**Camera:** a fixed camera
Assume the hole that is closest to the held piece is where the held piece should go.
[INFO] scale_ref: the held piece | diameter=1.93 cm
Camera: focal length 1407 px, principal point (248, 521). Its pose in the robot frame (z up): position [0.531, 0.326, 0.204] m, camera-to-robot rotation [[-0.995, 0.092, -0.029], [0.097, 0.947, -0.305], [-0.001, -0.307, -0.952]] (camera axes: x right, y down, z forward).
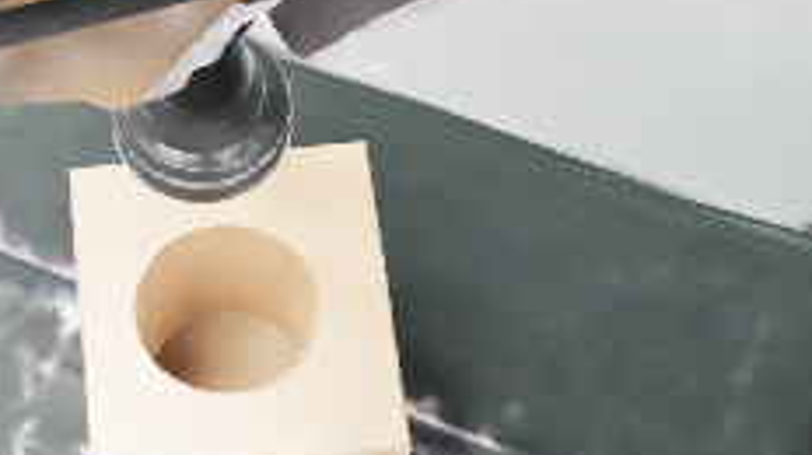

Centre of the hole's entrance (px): (226, 307)
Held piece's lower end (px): (202, 125)
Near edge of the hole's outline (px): (230, 394)
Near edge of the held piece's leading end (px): (206, 206)
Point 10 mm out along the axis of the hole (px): (225, 269)
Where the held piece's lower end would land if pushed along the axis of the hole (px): (209, 253)

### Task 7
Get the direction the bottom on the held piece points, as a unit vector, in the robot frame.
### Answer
[0.01, -0.06, -1.00]

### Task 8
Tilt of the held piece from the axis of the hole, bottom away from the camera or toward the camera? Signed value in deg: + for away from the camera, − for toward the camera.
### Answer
3

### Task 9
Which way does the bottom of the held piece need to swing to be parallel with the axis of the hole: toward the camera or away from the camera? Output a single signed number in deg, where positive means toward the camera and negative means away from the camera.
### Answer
3

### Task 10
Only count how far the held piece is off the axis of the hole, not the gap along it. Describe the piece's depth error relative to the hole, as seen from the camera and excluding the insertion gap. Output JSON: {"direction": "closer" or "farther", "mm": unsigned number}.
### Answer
{"direction": "farther", "mm": 7.7}

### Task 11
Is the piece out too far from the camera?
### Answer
Yes

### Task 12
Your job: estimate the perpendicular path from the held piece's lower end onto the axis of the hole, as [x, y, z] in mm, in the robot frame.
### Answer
[-1.5, 7.8, 0.0]

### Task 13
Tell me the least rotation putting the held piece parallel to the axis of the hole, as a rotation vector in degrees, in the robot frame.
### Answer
[3, 0, 0]

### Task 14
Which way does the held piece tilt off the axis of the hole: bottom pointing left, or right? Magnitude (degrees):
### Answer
Left, 1 degree
